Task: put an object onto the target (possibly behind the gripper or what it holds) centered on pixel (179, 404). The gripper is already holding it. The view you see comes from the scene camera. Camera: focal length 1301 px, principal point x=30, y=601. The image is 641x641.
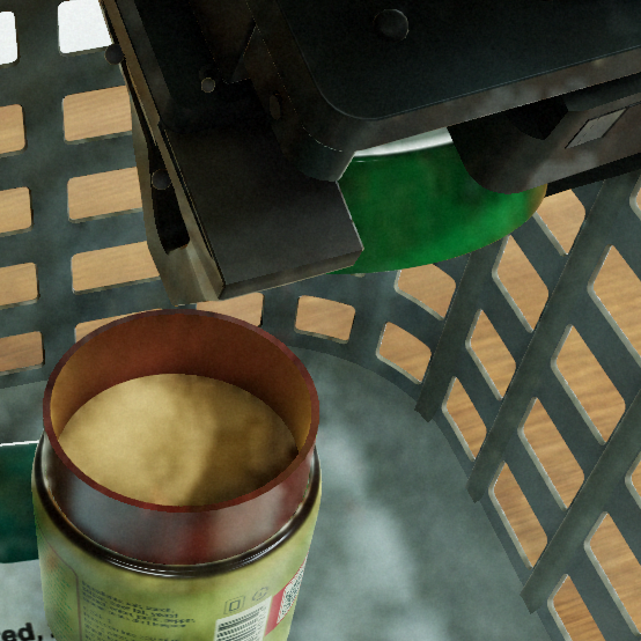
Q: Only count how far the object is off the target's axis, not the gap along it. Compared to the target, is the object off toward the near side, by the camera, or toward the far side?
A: Toward the far side, 12.4 mm.

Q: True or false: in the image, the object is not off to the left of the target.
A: True

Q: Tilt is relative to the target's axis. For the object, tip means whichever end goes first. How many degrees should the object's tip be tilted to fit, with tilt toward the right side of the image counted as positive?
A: -8°

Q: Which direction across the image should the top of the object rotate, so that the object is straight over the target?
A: Right

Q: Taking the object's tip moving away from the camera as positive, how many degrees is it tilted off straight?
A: -13°

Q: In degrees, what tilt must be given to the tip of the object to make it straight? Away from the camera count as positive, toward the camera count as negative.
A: +13°
